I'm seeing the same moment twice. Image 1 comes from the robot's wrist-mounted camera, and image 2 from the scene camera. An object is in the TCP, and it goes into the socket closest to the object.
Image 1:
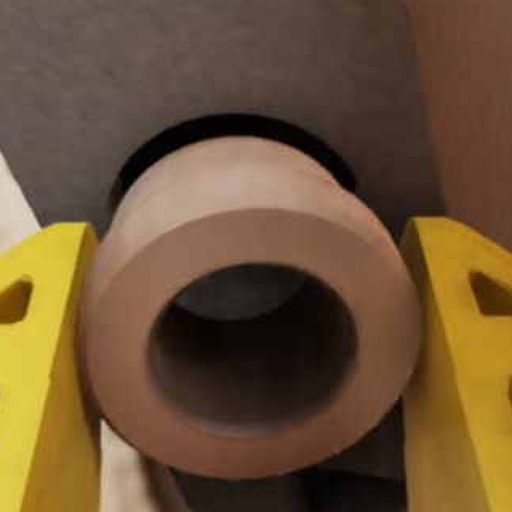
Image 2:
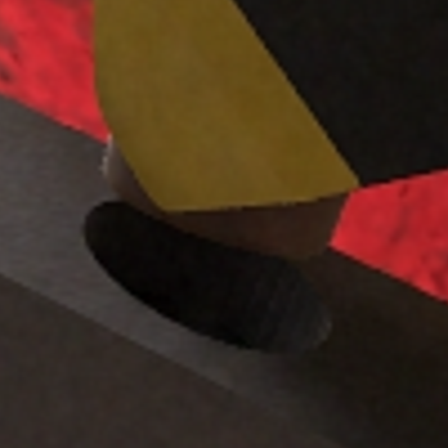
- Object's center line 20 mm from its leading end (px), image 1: [250, 343]
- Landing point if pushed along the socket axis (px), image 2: [193, 260]
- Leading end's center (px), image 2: [212, 212]
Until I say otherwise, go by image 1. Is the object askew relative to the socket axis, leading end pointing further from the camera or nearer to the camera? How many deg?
Further, 8°
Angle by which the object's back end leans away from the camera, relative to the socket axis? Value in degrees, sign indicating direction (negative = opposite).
-8
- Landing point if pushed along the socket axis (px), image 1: [234, 217]
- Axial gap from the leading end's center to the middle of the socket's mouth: 6 mm
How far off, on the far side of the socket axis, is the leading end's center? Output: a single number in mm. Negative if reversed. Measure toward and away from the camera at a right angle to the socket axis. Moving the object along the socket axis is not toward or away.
-2
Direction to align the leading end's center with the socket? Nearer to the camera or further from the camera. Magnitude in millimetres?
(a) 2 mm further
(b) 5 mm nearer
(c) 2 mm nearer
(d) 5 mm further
a
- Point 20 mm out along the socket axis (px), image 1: [232, 335]
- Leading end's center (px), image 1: [232, 248]
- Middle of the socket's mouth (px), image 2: [206, 267]
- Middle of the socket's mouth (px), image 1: [236, 228]
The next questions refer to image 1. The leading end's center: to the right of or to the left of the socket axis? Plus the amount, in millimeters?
0 mm
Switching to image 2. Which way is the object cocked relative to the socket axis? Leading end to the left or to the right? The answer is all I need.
Right
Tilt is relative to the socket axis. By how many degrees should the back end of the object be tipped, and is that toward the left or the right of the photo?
5°, toward the right.
